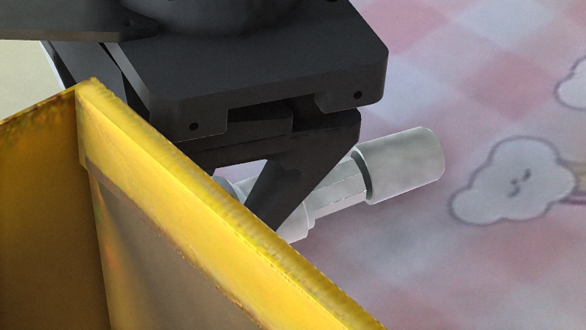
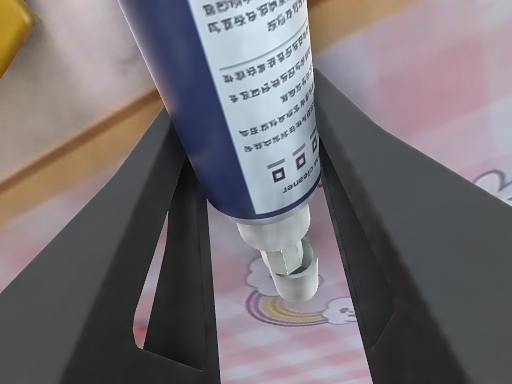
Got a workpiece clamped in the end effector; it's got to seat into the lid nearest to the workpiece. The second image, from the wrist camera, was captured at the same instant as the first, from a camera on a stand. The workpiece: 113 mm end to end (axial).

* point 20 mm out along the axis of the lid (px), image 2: (285, 222)
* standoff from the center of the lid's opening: 3 mm
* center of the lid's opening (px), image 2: (291, 255)
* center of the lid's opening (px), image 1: (361, 175)

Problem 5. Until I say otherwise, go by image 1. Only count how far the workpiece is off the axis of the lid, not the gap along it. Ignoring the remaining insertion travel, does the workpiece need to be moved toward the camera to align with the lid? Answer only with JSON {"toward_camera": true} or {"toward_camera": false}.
{"toward_camera": false}

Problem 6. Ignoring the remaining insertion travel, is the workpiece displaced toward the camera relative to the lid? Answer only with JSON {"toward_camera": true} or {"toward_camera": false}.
{"toward_camera": true}
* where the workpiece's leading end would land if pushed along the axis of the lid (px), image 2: (284, 261)
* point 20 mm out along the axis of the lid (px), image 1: (299, 195)
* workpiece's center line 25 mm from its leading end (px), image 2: (272, 213)
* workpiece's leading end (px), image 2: (283, 257)
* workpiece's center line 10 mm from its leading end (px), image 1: (325, 189)
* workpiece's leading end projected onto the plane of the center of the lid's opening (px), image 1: (365, 175)
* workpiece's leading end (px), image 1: (356, 178)

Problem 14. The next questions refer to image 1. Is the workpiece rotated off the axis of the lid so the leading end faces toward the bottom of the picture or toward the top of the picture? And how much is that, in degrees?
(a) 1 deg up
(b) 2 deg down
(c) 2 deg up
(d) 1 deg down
c

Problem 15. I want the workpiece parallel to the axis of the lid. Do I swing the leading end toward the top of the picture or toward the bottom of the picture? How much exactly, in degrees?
2 deg down

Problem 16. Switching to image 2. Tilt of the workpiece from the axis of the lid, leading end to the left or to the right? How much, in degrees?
1 deg right

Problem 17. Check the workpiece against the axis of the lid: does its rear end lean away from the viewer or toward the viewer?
away

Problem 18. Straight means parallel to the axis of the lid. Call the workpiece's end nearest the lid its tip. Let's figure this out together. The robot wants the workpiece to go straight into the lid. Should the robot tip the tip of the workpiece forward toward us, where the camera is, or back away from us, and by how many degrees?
Back away from us, 2 degrees.

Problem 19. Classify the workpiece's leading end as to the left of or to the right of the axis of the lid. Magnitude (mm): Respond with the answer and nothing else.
3 mm left

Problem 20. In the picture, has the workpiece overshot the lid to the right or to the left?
It has overshot to the left.
